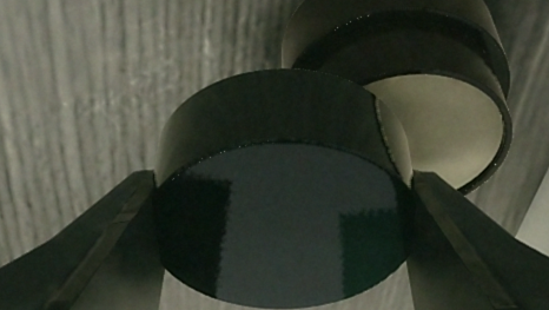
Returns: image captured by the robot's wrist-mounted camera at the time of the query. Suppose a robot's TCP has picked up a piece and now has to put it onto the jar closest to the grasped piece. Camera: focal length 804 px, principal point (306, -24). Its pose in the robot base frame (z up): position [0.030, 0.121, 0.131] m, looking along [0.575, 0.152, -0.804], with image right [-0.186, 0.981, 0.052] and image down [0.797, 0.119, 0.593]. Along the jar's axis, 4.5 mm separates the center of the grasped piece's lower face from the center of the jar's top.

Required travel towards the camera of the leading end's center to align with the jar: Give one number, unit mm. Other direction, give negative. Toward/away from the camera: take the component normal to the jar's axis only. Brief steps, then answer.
Leading end at (283, 159), jar at (407, 147)
Gap along the axis ≈ 4.5 mm
Pushed straight on, it lands at (282, 141)
Its miss has a component of 20.4 px nearer to the camera
Scale that way ≈ 3.64 px/mm
Offset = 20.4 / 3.64 = 5.6 mm
Answer: -5.6
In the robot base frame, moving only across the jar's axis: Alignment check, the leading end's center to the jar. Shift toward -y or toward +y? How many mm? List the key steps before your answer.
Move to the right ≈ 22.9 mm, along [-0.29, 0.96, 0.00]
Move further from the camera ≈ 5.6 mm, along [0.96, 0.29, 0.00]
y: 22.9 × 0.96 + 5.6 × 0.29 = 23.6 mm
Answer: +y, 23.6 mm
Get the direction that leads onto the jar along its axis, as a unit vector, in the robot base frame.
[0.00, 0.00, -1.00]
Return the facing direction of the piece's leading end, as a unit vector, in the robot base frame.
[0.00, 0.03, -1.00]
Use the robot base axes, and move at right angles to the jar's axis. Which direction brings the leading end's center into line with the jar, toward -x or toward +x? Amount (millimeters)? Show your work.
Move to the right ≈ 22.9 mm, along [-0.29, 0.96, 0.00]
Move further from the camera ≈ 5.6 mm, along [0.96, 0.29, 0.00]
x: 22.9 × -0.29 + 5.6 × 0.96 = -1.3 mm
Answer: -x, 1.3 mm
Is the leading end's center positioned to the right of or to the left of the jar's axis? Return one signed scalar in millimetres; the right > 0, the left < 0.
-22.9
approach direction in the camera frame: [-0.05, -0.59, 0.80]
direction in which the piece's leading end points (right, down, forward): [-0.02, -0.59, 0.81]
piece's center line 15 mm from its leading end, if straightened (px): (286, 230)
